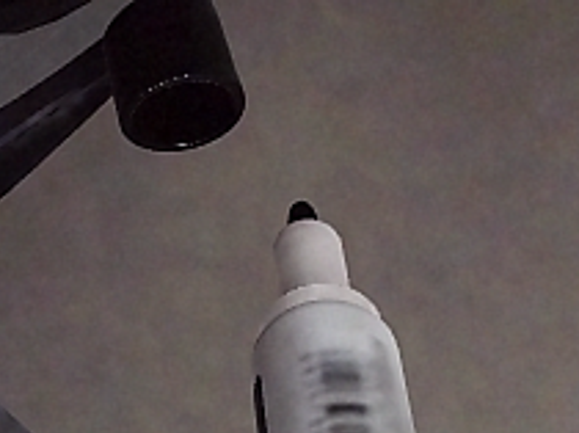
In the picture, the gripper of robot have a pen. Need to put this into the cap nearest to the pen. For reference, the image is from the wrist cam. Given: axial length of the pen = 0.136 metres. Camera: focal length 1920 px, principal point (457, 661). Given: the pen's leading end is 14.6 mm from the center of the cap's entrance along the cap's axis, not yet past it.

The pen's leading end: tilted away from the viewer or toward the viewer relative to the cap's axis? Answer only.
away

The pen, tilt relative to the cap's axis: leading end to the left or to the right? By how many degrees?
right, 5°

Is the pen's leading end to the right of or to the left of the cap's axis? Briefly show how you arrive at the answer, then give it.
Leading end at (300, 206), cap at (184, 116)
Gap along the axis ≈ 14.6 mm
Pushed straight in, it lands at (266, 93)
Its miss has a component of 85.9 px to the right
Scale that way ≈ 8.97 px/mm
Offset = 85.9 / 8.97 = 9.6 mm
Answer: right

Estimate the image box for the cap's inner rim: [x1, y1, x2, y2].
[132, 83, 235, 146]

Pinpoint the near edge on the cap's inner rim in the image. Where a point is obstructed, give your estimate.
(174, 86)

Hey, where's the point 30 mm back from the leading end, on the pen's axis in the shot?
(327, 379)

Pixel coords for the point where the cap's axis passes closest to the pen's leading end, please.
(216, 229)

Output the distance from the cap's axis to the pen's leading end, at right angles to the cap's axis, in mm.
9.6 mm

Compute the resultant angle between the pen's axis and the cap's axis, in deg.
27°
